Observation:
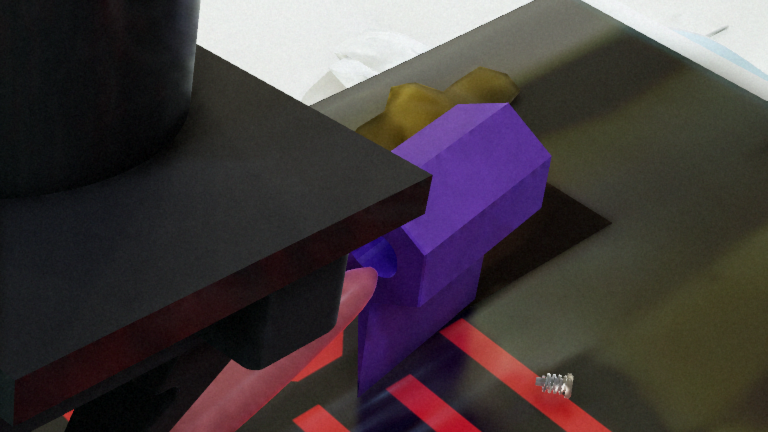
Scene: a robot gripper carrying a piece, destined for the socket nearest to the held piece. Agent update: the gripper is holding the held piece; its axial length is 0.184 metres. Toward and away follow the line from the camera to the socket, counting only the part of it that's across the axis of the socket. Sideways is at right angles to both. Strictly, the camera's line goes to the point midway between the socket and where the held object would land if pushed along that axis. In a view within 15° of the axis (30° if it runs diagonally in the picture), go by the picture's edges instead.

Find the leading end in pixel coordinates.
[373, 272]
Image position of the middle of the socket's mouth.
[372, 251]
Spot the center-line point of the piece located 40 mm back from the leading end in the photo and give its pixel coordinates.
[230, 394]
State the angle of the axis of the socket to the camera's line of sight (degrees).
53 deg
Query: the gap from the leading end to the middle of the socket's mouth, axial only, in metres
0.0025 m
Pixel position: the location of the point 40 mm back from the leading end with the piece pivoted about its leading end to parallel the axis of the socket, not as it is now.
[231, 381]
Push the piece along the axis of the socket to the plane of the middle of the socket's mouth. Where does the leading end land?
[381, 265]
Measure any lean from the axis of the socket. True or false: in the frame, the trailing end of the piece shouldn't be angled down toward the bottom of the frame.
True
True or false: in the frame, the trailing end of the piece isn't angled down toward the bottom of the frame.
False
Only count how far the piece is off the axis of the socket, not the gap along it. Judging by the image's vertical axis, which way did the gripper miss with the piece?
Down
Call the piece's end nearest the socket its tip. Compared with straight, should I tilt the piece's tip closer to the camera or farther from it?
Farther from the camera.
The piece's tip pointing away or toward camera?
toward
